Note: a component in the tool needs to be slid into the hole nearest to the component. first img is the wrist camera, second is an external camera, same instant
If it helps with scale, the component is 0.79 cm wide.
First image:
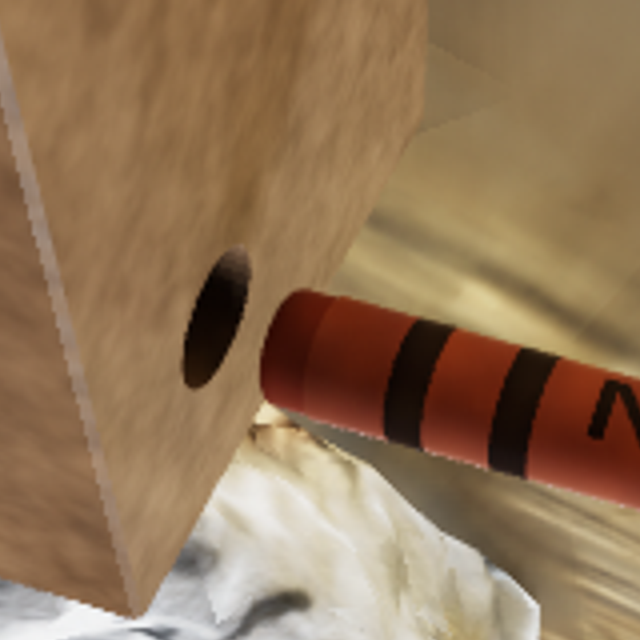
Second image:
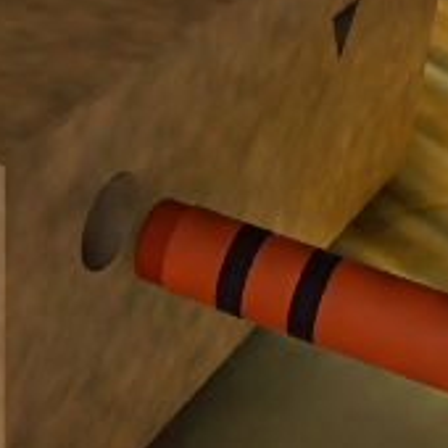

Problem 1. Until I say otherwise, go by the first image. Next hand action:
Tilt the component's rear end 3.2 degrees down in the image and 3.2 degrees away from the camera, pivoting on its leading end. Then push it straight in.
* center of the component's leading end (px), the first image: (281, 345)
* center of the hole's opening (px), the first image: (217, 317)
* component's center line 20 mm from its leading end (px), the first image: (597, 433)
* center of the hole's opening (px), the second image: (110, 221)
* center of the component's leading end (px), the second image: (150, 237)
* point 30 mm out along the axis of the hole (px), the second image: (425, 346)
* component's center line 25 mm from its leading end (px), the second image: (421, 333)
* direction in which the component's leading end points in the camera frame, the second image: [-0.93, -0.33, 0.14]
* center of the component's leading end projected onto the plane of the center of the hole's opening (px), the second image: (109, 220)
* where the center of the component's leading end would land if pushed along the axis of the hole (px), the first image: (215, 322)
